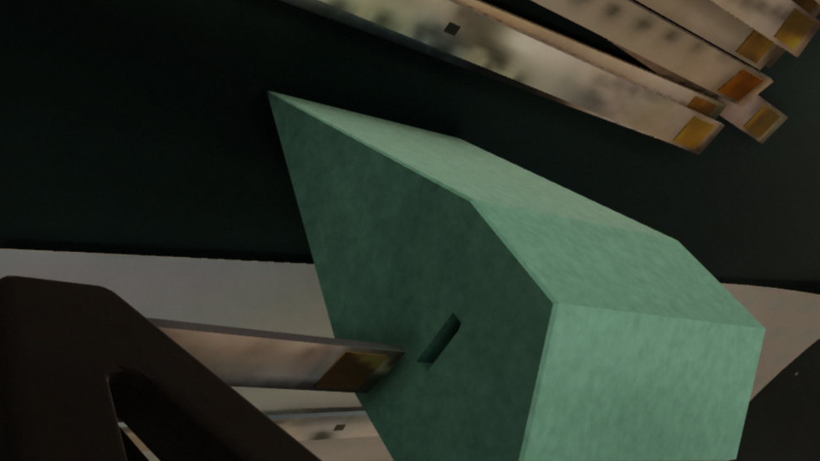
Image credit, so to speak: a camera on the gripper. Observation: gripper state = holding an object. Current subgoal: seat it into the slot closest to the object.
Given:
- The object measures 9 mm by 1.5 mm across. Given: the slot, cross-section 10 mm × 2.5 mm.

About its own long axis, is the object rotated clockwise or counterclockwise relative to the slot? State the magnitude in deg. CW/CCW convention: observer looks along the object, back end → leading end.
1.8° clockwise

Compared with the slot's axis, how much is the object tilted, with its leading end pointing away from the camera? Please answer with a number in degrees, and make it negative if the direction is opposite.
10.1

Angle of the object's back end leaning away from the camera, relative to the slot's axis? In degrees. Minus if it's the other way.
-10.1

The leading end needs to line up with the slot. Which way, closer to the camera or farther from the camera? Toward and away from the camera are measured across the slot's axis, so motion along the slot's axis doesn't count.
closer

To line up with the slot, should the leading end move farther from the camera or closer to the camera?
closer

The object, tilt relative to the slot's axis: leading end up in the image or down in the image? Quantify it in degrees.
1.0° down

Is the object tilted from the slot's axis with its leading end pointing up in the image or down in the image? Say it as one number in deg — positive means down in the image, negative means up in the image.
1.0
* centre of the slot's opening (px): (438, 343)
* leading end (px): (384, 369)
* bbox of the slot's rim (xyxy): [415, 312, 462, 375]
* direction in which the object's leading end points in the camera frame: [0.68, 0.18, 0.72]
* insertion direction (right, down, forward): [0.79, 0.15, 0.59]
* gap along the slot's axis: 1.8 mm
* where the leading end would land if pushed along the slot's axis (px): (393, 370)
